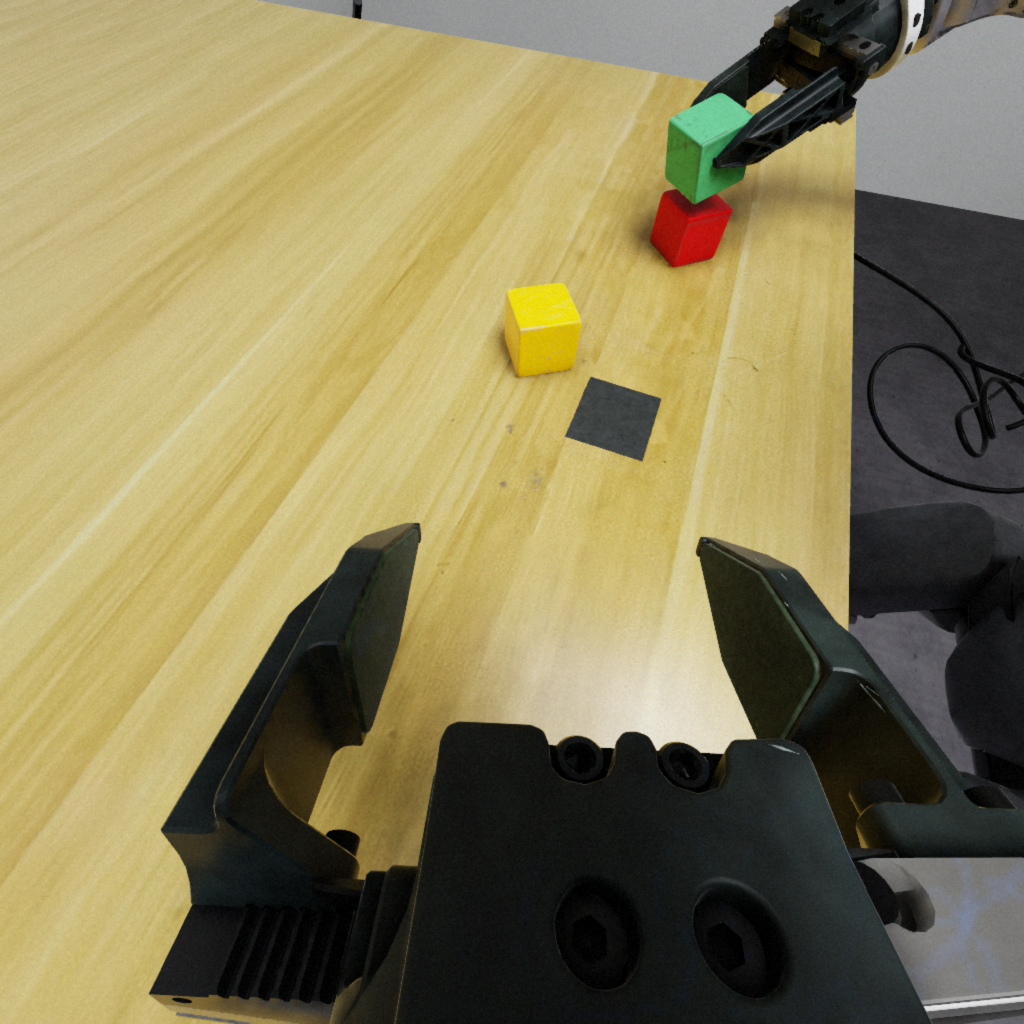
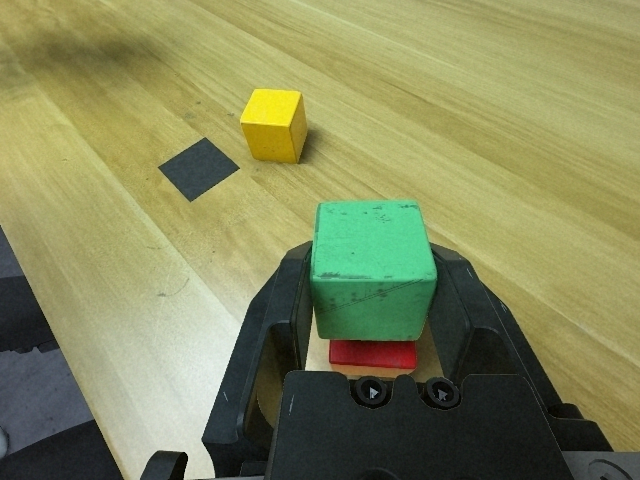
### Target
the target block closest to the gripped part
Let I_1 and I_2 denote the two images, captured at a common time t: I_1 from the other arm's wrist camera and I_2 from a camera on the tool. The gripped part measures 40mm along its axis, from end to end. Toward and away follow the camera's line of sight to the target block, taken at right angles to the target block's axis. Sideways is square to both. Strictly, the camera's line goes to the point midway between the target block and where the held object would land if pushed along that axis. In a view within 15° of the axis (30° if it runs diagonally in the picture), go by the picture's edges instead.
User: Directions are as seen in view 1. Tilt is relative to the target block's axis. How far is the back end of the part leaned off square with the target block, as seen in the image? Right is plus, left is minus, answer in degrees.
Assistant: -11°
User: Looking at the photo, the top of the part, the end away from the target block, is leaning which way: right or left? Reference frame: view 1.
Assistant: left
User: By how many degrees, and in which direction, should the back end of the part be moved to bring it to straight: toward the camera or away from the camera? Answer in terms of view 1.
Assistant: 11°, away from the camera
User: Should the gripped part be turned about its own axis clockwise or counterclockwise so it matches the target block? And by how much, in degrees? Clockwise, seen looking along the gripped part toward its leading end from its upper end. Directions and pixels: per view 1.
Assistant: Clockwise, 2°
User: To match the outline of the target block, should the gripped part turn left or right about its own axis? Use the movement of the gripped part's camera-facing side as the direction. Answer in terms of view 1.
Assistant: Left
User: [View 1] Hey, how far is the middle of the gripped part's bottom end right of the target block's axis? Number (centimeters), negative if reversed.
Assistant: -0.14
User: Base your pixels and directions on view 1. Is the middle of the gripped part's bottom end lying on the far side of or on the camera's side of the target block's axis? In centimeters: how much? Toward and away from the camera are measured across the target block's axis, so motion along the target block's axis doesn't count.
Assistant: Camera's side, 0.64 cm
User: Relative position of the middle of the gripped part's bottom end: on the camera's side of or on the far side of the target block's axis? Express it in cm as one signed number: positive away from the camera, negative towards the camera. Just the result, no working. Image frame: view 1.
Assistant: -0.64
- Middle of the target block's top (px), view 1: (697, 199)
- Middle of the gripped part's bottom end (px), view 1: (703, 179)
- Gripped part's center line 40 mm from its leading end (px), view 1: (711, 117)
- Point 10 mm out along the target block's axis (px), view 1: (702, 185)
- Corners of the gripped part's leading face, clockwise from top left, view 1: (663, 178), (711, 153), (744, 179), (693, 206)
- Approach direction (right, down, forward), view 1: [-0.03, 0.49, 0.87]
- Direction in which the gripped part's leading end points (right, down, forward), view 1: [0.22, 0.38, 0.90]
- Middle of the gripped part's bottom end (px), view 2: (365, 299)
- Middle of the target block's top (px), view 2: (371, 321)
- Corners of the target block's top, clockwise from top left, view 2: (332, 281), (411, 284), (418, 369), (327, 363)
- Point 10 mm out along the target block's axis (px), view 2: (373, 316)
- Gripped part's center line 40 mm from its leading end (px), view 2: (369, 234)
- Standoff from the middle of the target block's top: 1.70 cm
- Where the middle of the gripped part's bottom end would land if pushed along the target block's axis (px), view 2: (363, 310)
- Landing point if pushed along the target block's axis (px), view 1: (694, 203)
